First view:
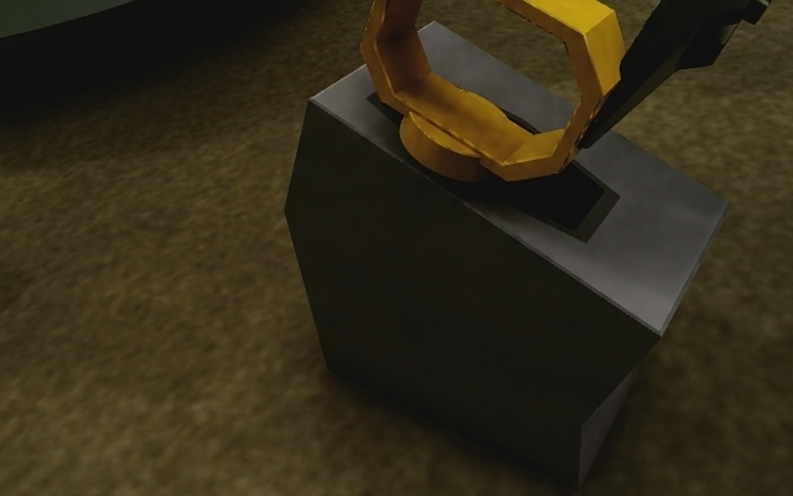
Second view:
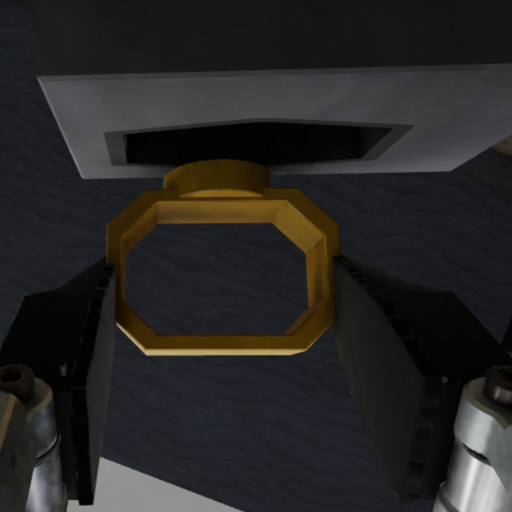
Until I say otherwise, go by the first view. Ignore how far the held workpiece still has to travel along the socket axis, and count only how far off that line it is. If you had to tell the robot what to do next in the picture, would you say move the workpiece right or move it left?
I'd say move it right.
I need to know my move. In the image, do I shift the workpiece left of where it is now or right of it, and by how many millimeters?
Right of it, 8.5 mm
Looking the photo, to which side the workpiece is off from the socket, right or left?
Left
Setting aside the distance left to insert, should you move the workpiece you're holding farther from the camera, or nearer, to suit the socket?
Farther
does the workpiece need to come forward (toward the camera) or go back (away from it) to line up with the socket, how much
back, 9.5 mm
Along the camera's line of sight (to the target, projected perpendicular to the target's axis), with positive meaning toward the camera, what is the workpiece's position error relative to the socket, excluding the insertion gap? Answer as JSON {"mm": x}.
{"mm": 9.5}
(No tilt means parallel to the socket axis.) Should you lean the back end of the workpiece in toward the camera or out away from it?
toward
